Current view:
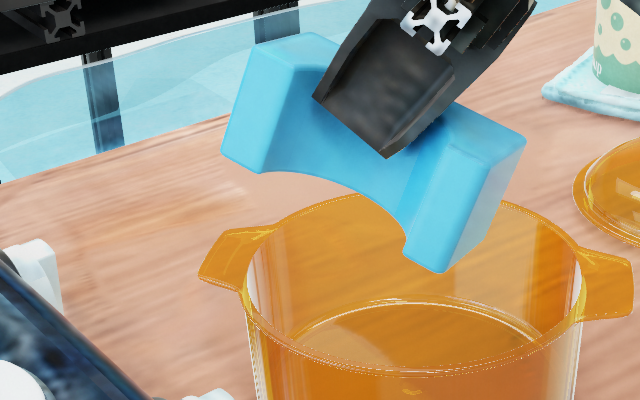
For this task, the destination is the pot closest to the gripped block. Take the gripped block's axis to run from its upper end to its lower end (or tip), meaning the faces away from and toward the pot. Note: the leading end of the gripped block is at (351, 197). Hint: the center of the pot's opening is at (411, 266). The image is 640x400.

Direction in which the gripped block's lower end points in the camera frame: [-0.31, 0.85, 0.42]
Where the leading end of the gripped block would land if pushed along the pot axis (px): (354, 258)

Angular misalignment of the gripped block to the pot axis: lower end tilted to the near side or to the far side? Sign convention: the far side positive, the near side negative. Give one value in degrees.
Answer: -2

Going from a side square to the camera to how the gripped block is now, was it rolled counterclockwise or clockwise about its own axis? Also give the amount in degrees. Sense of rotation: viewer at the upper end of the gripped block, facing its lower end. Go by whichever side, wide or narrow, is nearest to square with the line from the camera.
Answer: 19° clockwise

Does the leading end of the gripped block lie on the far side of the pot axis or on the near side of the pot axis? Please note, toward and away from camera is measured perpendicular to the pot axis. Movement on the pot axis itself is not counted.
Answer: Far side

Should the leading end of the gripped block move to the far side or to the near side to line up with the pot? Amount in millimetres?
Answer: 4 mm to the near side
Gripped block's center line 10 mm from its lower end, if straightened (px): (350, 161)

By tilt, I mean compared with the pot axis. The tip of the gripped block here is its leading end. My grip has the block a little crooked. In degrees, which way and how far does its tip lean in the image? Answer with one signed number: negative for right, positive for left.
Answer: 21°
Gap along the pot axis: 18 mm
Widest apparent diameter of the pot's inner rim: 333 px
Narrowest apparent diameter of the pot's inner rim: 174 px
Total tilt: 21°
